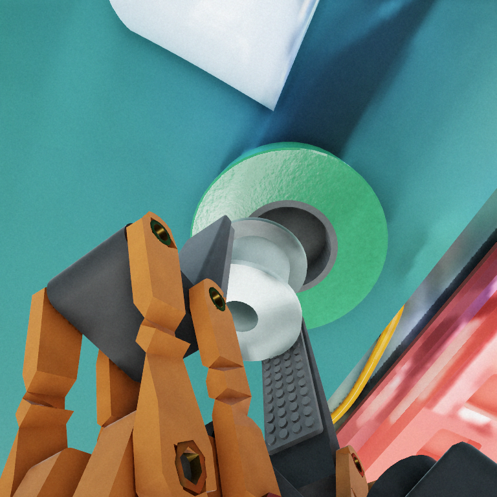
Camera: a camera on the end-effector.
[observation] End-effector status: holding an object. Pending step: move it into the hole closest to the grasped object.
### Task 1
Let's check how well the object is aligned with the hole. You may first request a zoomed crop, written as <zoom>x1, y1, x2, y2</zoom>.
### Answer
<zoom>110, 100, 390, 380</zoom>
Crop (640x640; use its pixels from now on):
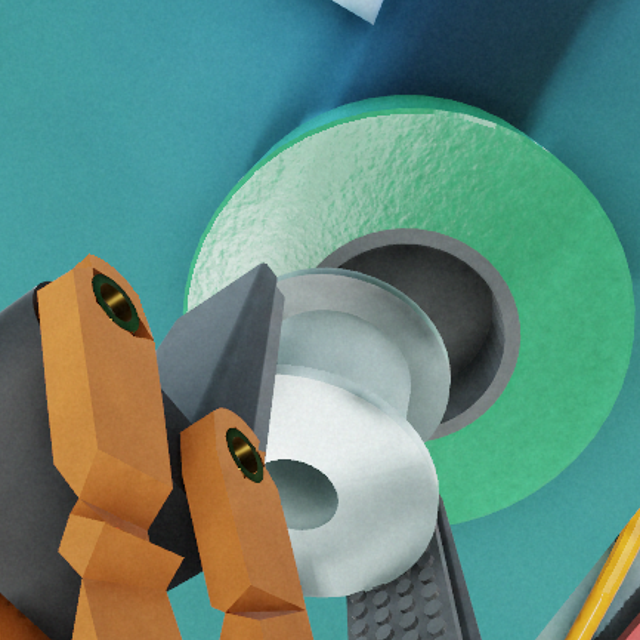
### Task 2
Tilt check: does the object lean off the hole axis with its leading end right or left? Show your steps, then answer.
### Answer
Leading end at [333, 372]
30 mm back along its center line: [304, 460]
If it were straight, that would be at [324, 440]
The difference has a component of 19.5 px left
At about 5.48 px/mm, that's 19.5 / 5.48 = 3.6 mm
Its back end leans asin(3.6 / 30) = 7° that way, so its leading end points right
=> right
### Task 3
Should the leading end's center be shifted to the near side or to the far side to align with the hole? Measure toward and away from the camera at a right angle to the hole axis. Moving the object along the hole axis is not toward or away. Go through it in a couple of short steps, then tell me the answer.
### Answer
Leading end at [333, 372], hole at [402, 341]
Gap along the axis ≈ 32.2 mm
Pushed straight in, it lands at [341, 320]
Its miss has a component of 18.5 px to the near side
Scale that way ≈ 3.67 px/mm
Offset = 18.5 / 3.67 = 5.0 mm
=> far side
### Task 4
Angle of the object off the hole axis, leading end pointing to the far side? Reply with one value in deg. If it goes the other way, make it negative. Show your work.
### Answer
If it were straight, the object would be seen about 24° from end-on
It's seen about 34° from end-on
Its back end leans 34 - 24 = 10° to the far side, so its leading end points to the near side
=> -10
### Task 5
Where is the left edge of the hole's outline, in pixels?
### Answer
[303, 337]
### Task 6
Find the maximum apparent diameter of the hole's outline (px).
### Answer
202
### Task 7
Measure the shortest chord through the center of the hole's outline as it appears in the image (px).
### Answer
186
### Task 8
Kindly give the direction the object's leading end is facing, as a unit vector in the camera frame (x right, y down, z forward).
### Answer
[0.20, -0.50, 0.84]
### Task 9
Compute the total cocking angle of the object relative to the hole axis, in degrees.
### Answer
11
